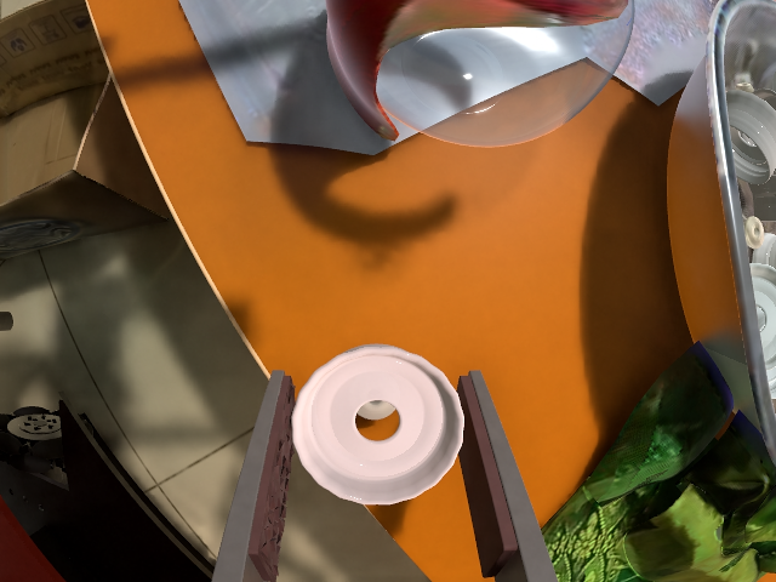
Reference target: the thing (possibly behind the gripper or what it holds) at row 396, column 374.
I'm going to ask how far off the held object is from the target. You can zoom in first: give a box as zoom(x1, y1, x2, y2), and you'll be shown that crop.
zoom(290, 310, 460, 480)
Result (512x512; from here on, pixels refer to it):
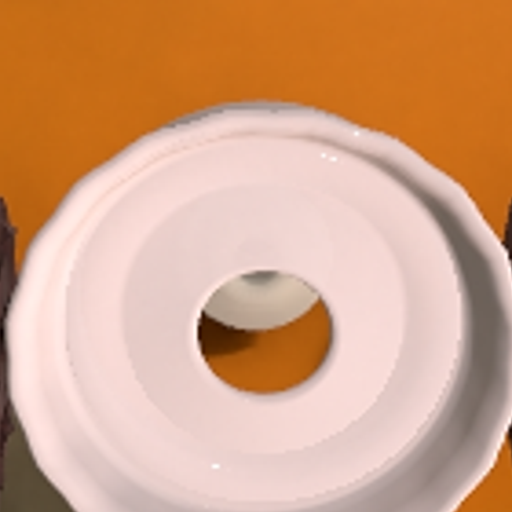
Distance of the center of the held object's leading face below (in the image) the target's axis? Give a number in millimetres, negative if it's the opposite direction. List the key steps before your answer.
Leading end at (260, 289), target at (255, 258)
Gap along the axis ≈ 1.2 mm
Pushed straight on, it lands at (260, 286)
Its miss has a component of 28.5 px down in the image
Scale that way ≈ 8.85 px/mm
Offset = 28.5 / 8.85 = 3.2 mm
Final answer: 3.2
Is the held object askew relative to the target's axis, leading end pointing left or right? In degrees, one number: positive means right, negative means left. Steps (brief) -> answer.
Leading end at (260, 289)
20 mm back along its center line: (265, 356)
If it were straight, that would be at (264, 346)
The difference has a component of 0.9 px right
At about 10.98 px/mm, that's 0.9 / 10.98 = 0.1 mm
Its tail end leans asin(0.1 / 20) = 0° that way
Final answer: 0
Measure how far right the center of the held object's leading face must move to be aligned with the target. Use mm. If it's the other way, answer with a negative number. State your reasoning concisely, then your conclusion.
Leading end at (260, 289), target at (255, 258)
Gap along the axis ≈ 1.2 mm
Pushed straight on, it lands at (260, 286)
Its miss has a component of 5.0 px right
Scale that way ≈ 9.25 px/mm
Offset = 5.0 / 9.25 = 0.5 mm
Final answer: -0.5
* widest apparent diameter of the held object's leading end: 384 px
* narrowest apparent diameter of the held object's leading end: 359 px
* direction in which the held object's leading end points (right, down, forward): [-0.05, -0.02, 1.00]
